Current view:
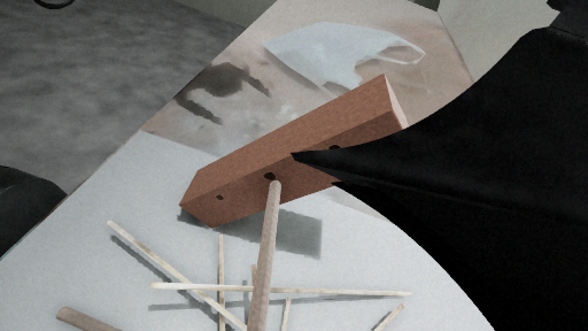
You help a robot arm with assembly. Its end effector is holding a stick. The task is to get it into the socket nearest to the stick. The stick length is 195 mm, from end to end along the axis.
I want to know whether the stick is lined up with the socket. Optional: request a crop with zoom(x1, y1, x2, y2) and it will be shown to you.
zoom(210, 150, 330, 270)
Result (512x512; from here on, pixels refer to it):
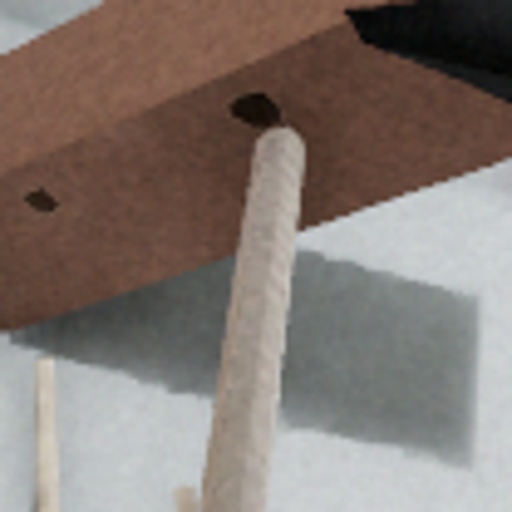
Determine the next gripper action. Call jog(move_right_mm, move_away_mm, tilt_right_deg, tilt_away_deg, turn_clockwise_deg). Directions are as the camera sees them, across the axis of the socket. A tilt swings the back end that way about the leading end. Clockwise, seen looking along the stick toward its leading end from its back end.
jog(-4.7, -1.8, -4, 8, 0)
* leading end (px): (280, 146)
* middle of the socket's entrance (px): (255, 112)
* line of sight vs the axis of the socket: 48°
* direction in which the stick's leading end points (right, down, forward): [0.03, -0.60, 0.80]
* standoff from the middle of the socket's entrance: 4 mm
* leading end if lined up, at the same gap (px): (250, 130)
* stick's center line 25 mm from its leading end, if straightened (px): (245, 292)
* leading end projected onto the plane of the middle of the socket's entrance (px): (285, 127)
